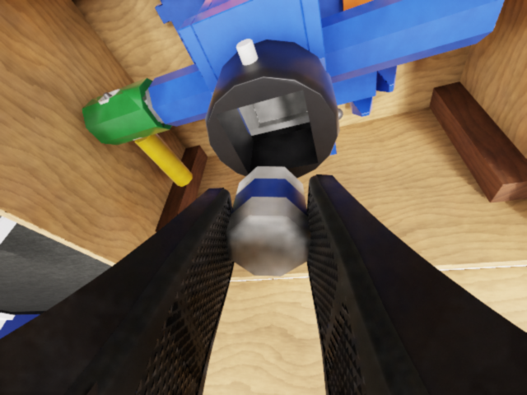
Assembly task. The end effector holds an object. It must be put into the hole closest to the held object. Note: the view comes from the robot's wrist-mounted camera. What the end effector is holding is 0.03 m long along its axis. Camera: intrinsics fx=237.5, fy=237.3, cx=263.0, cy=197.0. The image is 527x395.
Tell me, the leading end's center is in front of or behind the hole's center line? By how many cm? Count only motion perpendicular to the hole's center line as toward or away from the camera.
1.4 cm behind
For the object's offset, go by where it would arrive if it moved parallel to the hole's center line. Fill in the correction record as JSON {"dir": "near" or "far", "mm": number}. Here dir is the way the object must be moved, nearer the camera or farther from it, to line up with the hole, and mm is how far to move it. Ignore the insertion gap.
{"dir": "near", "mm": 14}
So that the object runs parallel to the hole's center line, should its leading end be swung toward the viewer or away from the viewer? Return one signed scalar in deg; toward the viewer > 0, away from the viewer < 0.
+19
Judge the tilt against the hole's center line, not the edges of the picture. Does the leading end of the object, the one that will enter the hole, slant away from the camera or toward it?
away
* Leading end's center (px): (270,191)
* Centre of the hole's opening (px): (271,140)
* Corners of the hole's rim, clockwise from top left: (214,114), (303,89), (318,163), (249,176)
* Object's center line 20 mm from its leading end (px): (268,227)
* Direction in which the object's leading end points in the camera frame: [0.06, -0.56, 0.83]
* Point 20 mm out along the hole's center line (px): (268,185)
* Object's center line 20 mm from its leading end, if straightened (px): (268,241)
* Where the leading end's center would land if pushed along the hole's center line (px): (271,168)
